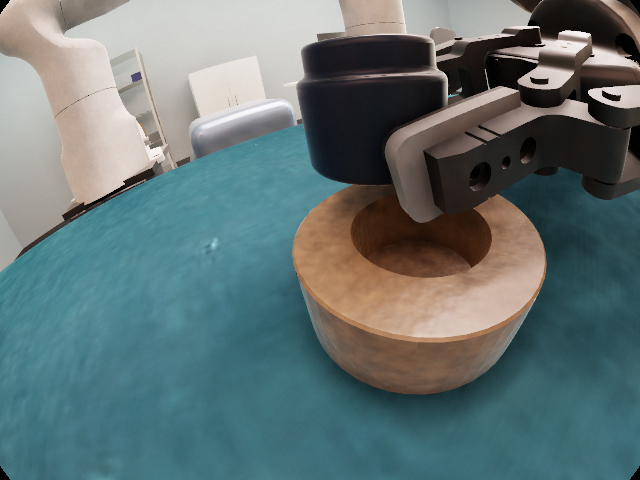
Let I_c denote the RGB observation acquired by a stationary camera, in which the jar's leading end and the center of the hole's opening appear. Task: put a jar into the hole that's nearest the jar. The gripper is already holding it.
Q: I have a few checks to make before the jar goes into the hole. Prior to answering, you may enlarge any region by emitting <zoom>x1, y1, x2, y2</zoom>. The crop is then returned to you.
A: <zoom>230, 0, 590, 360</zoom>
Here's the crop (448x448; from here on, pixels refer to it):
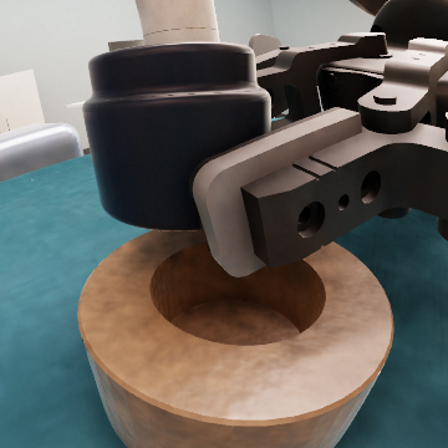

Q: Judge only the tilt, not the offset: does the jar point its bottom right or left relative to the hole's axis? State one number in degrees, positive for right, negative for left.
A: -1

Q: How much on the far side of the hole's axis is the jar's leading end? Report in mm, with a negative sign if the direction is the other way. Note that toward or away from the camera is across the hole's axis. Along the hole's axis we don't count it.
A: 12

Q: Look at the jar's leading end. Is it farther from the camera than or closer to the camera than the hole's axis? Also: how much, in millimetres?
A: Farther, 12 mm

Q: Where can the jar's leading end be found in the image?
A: (184, 196)

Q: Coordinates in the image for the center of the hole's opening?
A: (238, 281)

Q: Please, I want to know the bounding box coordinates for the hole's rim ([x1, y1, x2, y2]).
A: [149, 239, 325, 345]

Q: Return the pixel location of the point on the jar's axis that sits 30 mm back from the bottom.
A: (172, 69)

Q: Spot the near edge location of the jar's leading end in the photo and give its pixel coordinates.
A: (178, 234)

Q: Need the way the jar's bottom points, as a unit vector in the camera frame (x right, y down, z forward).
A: [0.15, 0.78, 0.60]

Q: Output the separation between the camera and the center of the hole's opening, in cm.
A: 7.8 cm

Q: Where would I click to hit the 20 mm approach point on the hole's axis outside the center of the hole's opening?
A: (240, 197)

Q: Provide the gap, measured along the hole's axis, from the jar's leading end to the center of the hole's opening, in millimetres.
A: 16 mm

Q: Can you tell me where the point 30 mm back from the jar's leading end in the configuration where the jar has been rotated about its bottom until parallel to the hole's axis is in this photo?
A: (169, 70)

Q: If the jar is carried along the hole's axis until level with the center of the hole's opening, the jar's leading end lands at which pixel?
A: (188, 254)
